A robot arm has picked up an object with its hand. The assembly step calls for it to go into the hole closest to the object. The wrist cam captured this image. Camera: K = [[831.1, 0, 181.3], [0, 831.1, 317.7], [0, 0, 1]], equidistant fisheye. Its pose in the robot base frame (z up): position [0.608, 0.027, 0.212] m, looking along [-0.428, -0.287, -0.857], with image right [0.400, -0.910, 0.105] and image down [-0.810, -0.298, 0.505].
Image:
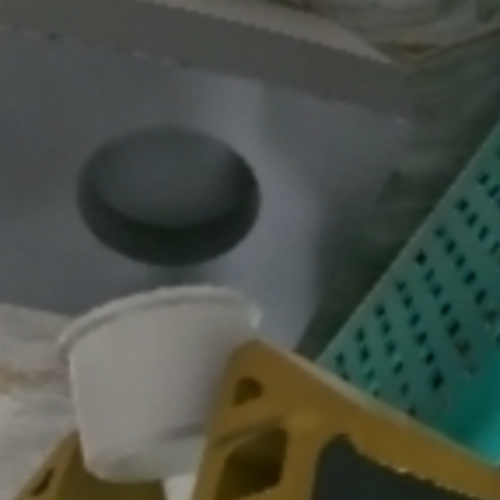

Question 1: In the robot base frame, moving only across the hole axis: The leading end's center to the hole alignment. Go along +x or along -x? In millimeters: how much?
6.0 mm -x
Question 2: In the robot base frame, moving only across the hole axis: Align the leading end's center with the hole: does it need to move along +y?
no
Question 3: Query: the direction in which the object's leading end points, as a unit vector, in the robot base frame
[0.50, 0.35, -0.79]
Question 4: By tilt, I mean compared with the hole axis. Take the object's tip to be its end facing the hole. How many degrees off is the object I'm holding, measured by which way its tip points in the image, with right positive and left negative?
-15°
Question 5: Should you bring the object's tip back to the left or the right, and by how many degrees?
The right, 15°
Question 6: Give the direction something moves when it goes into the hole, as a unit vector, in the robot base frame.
[0.35, 0.00, -0.94]
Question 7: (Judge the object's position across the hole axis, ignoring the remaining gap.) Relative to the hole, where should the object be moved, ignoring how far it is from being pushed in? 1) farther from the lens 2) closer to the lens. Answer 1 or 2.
1
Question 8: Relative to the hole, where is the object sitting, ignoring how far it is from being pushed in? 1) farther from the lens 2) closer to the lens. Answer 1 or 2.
2
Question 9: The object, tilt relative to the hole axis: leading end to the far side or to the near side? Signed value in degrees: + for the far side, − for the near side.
-19
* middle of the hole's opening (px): [168, 201]
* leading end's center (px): [158, 331]
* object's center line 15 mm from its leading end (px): [177, 421]
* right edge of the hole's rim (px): [260, 209]
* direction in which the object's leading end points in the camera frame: [-0.20, -0.91, 0.36]
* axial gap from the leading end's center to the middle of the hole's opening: 39.0 mm
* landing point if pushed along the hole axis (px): [170, 174]
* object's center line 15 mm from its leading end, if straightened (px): [152, 408]
